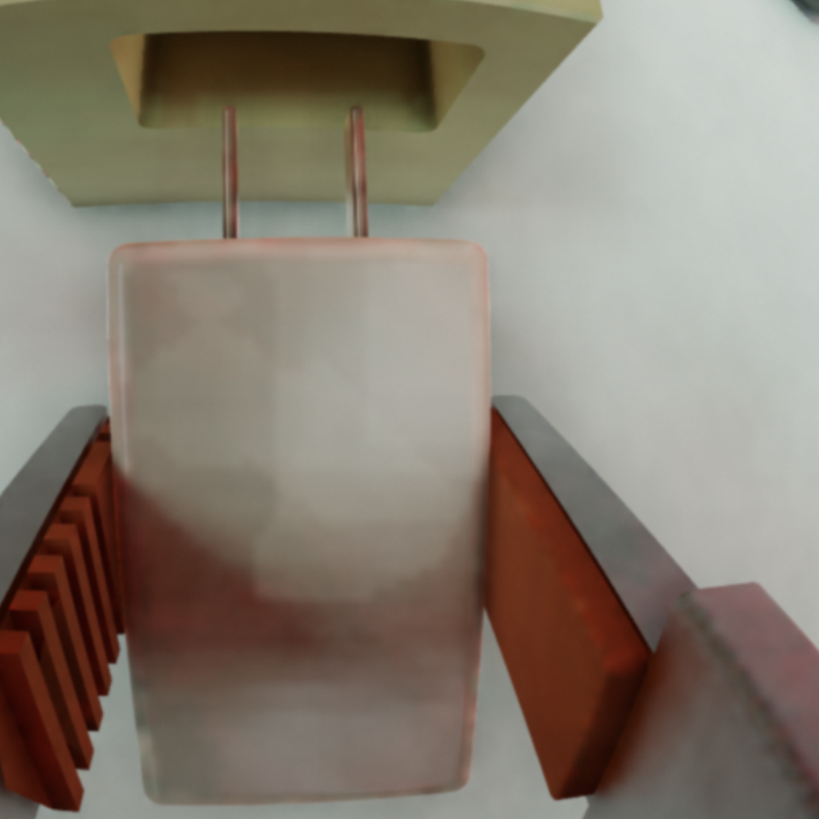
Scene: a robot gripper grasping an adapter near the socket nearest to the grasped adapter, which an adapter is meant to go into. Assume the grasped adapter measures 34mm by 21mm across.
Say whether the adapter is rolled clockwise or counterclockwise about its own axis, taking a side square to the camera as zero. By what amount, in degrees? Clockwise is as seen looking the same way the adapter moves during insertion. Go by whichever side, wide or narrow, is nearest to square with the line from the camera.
clockwise, 3 degrees

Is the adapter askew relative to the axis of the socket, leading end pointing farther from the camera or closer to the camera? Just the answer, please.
closer

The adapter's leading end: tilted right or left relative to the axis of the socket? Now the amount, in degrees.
left, 1 degree

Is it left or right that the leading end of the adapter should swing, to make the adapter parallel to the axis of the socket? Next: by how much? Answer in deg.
right, 1 degree

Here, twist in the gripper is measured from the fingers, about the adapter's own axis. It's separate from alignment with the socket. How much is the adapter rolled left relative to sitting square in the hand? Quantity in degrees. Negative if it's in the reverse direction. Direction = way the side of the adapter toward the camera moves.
-2

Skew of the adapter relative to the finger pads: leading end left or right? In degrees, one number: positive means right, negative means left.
0

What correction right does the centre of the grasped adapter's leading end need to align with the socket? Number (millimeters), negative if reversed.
0

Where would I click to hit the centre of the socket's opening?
[294, 85]

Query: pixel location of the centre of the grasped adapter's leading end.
[291, 114]

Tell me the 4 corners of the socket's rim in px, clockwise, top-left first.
[106, 36], [491, 47], [432, 134], [140, 129]

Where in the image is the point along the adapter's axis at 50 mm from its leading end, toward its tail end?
[301, 595]

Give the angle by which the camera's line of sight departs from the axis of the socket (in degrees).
62 degrees

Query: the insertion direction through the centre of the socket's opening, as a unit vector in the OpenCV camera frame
[-0.01, -1.00, -0.06]

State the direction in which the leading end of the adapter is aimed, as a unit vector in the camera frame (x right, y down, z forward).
[-0.02, -0.99, -0.13]

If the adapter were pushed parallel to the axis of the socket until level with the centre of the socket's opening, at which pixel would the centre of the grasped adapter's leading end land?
[291, 85]
